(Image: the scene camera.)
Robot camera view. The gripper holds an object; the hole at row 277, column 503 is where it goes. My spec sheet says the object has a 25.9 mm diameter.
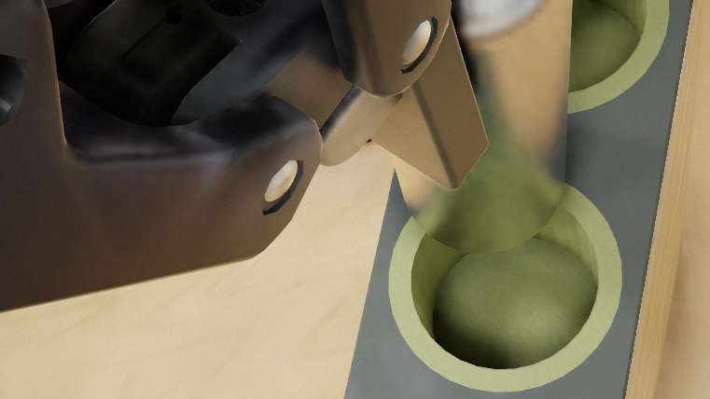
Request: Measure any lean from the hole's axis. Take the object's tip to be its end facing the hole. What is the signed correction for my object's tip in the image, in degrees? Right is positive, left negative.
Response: 3°
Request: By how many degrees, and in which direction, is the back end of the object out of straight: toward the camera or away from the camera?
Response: 4°, toward the camera
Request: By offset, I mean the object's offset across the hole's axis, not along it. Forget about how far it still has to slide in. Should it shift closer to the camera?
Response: Yes
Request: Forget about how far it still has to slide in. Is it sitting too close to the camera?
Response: No
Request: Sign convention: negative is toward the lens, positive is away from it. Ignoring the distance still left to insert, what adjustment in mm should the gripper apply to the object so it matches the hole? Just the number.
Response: -16.4
